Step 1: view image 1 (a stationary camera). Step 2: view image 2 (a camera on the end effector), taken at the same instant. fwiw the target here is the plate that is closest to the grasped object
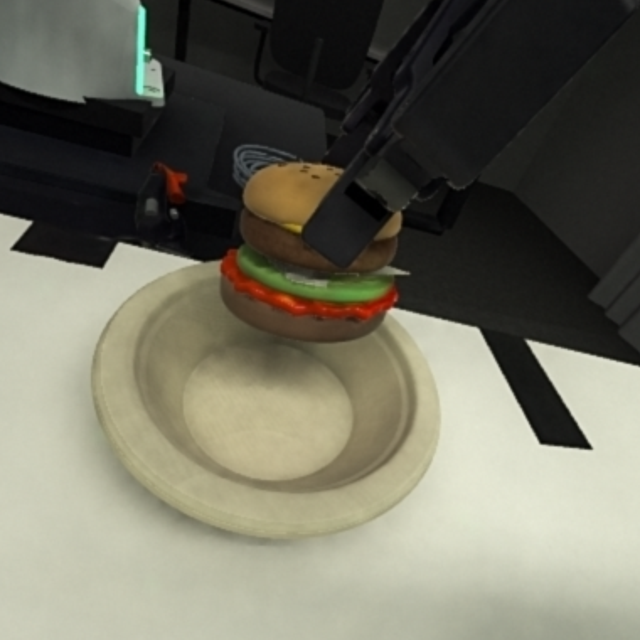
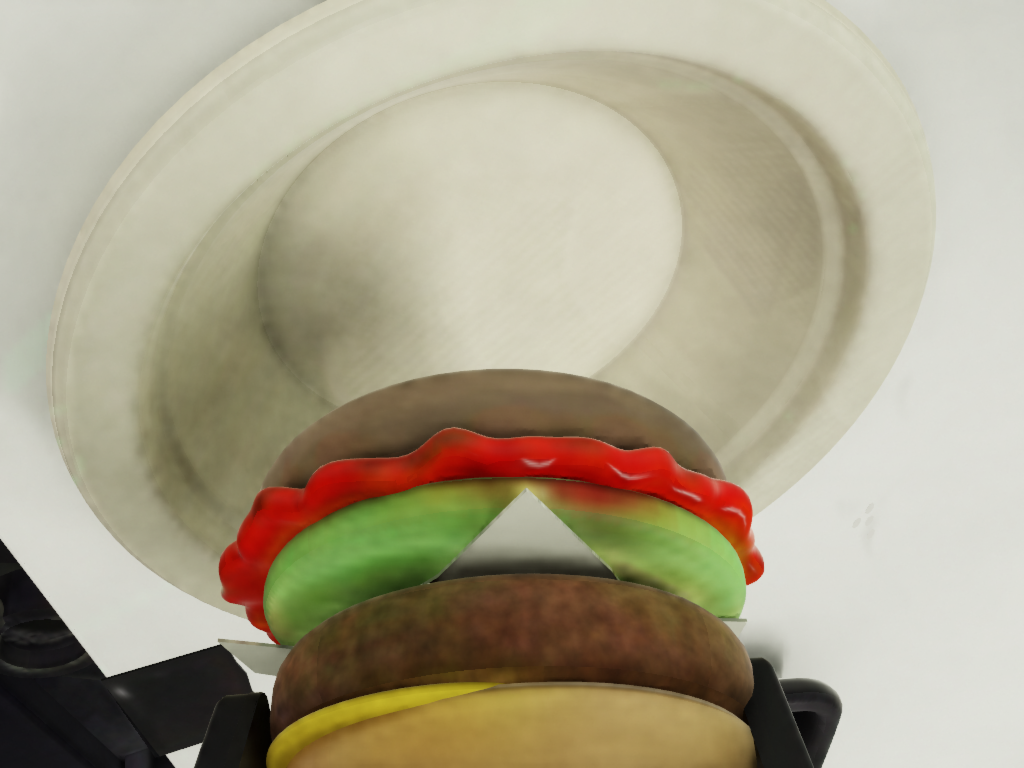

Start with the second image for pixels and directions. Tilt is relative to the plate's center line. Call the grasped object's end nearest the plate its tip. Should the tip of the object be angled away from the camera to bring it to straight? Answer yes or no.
yes

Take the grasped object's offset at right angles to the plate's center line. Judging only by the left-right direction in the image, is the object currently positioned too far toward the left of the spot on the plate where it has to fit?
Yes

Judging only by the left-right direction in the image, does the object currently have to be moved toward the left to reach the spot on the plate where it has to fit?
No

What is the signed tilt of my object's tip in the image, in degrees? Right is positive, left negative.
14.1°

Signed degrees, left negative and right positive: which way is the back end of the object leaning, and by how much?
-14.1°

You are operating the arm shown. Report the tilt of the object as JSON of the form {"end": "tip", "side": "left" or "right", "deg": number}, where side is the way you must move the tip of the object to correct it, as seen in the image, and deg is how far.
{"end": "tip", "side": "left", "deg": 14.1}
